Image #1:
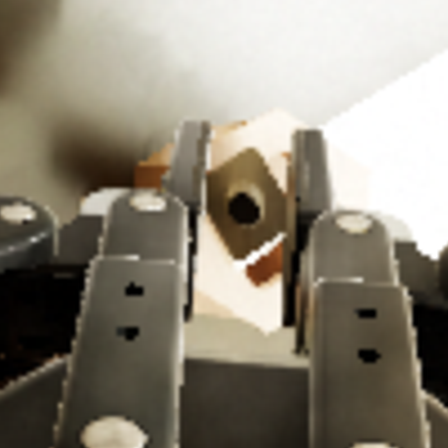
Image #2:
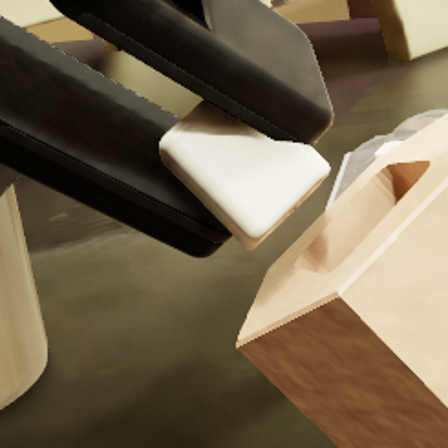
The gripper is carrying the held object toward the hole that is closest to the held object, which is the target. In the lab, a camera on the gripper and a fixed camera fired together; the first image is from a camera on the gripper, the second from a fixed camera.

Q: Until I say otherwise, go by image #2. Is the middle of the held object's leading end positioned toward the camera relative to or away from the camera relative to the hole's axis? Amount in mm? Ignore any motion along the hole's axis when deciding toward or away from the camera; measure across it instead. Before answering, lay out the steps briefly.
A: Leading end at (290, 212), hole at (359, 215)
Gap along the axis ≈ 6.1 mm
Pushed straight in, it lands at (321, 245)
Its miss has a component of 4.4 px away from the camera
Scale that way ≈ 1.52 px/mm
Offset = 4.4 / 1.52 = 2.9 mm
So: Away, 2.9 mm

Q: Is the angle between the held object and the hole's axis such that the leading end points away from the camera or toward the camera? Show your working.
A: If it were straight, the held object would be seen about 81° from end-on
It's seen about 91° from end-on
Its tail end leans 91 - 81 = 10° away from the camera, so its leading end points toward the camera
So: Toward
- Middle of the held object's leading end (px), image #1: (242, 216)
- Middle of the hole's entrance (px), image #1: (272, 220)
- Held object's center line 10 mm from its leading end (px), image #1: (243, 208)
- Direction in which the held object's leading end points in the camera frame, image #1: [-0.04, 0.33, 0.94]
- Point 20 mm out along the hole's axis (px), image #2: (251, 100)
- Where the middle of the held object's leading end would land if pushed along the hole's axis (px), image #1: (239, 216)

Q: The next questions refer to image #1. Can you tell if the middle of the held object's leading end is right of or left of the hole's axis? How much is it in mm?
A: Left, 6.9 mm

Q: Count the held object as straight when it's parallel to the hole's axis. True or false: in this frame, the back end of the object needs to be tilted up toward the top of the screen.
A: False

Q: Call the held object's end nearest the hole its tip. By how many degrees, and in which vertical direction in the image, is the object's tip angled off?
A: 9° down
